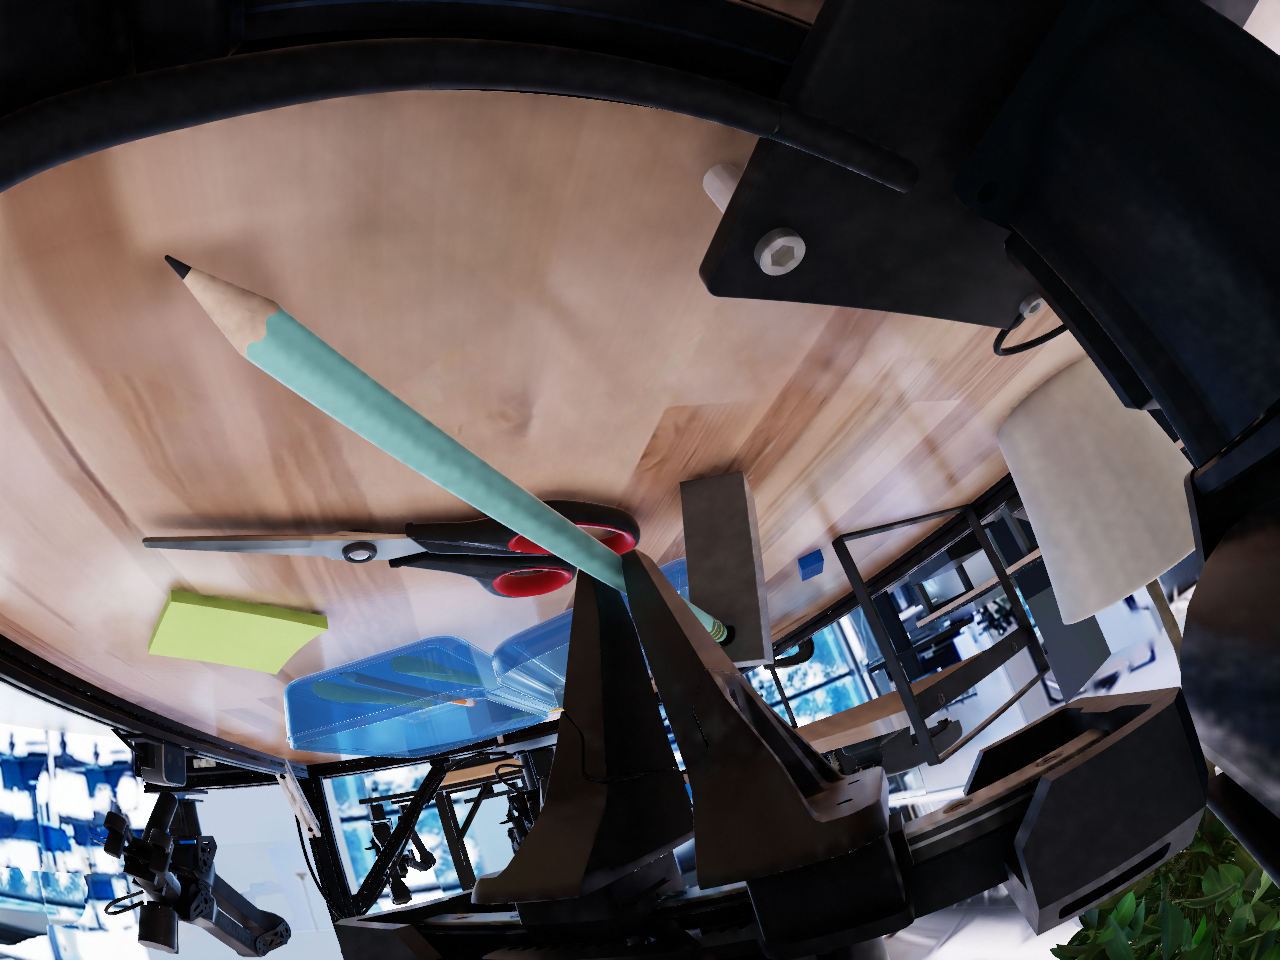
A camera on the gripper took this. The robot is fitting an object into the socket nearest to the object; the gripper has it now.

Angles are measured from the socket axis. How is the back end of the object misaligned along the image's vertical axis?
Tilted up
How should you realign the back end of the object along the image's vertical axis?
Tilt it down
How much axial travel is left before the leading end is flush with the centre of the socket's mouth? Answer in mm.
Can't tell exactly when looking along the axis: about 0 to 13 mm. A side view would help.
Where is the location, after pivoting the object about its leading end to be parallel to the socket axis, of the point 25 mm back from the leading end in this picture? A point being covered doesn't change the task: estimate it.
(704, 625)
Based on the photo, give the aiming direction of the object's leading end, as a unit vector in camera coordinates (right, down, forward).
[0.41, 0.41, 0.81]
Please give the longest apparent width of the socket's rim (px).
27
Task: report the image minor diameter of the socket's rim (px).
26
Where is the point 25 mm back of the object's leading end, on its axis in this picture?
(697, 620)
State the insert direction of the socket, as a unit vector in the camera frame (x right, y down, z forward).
[0.32, 0.36, 0.88]
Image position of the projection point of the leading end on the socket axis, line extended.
(721, 632)
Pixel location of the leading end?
(719, 633)
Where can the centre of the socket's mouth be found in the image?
(722, 633)
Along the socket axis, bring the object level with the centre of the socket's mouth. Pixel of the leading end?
(720, 633)
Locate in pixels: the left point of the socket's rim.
(708, 634)
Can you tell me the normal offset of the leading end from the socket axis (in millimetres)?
0.7
